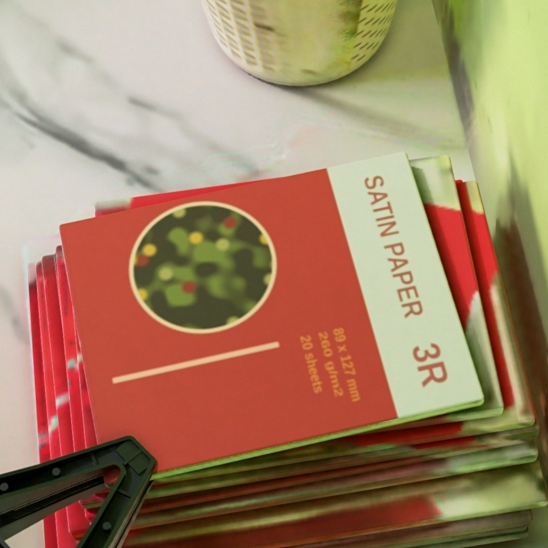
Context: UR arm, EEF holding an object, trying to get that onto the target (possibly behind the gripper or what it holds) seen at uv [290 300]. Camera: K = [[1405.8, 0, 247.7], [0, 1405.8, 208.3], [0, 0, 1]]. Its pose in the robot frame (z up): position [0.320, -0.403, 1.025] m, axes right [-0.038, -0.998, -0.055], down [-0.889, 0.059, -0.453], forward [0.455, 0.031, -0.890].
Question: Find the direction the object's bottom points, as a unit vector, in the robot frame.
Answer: [0.00, 0.02, -1.00]
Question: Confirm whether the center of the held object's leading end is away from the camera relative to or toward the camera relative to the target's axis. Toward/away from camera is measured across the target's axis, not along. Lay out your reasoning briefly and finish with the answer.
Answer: Bottom at (264, 315), target at (290, 300)
Gap along the axis ≈ 5.2 mm
Pushed straight on, it lands at (265, 321)
Its miss has a component of 18.7 px toward the camera
Scale that way ≈ 2.46 px/mm
Offset = 18.7 / 2.46 = 7.6 mm
Answer: toward
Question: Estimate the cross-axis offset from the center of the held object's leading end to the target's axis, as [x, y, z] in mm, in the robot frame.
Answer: [8.0, -9.8, 0.0]
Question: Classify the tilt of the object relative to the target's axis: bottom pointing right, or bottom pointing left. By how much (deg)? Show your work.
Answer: Bottom at (264, 315)
10 mm back along its center line: (263, 304)
If it were straight, that would be at (263, 305)
The difference has a component of 0.7 px right
At about 2.74 px/mm, that's 0.7 / 2.74 = 0.3 mm
Its top leans asin(0.3 / 10) = 2° that way, so its bottom points left
Answer: 2° left
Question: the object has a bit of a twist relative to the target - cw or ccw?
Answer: ccw
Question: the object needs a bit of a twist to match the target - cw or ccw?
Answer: cw
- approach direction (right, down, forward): [0.05, 0.45, 0.89]
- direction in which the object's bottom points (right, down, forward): [0.03, 0.46, 0.89]
